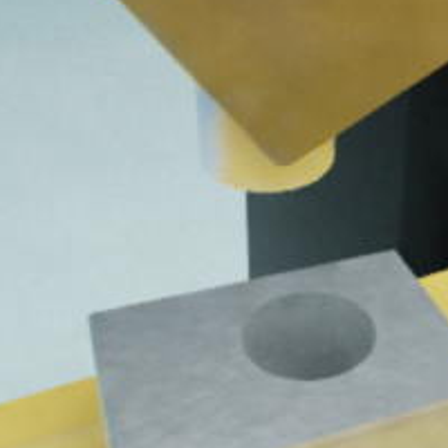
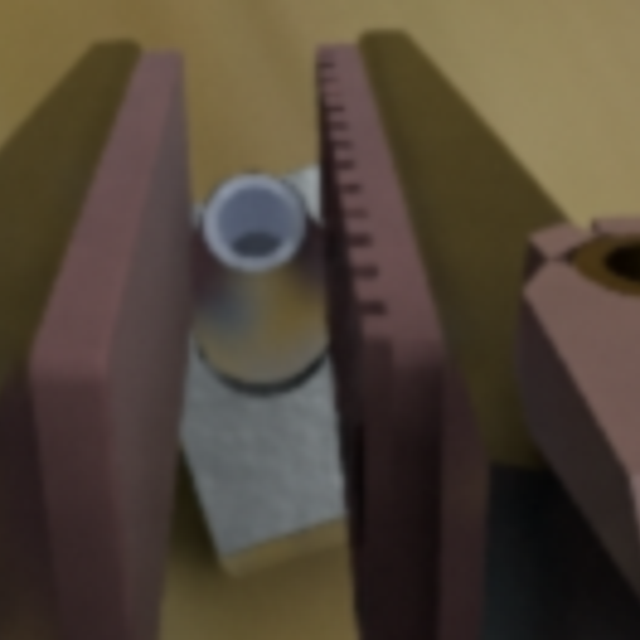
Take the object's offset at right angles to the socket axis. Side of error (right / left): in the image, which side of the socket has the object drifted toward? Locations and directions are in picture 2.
Right
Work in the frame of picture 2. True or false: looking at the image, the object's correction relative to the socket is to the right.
False
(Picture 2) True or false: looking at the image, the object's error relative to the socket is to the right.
True
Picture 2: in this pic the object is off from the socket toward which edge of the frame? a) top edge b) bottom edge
b
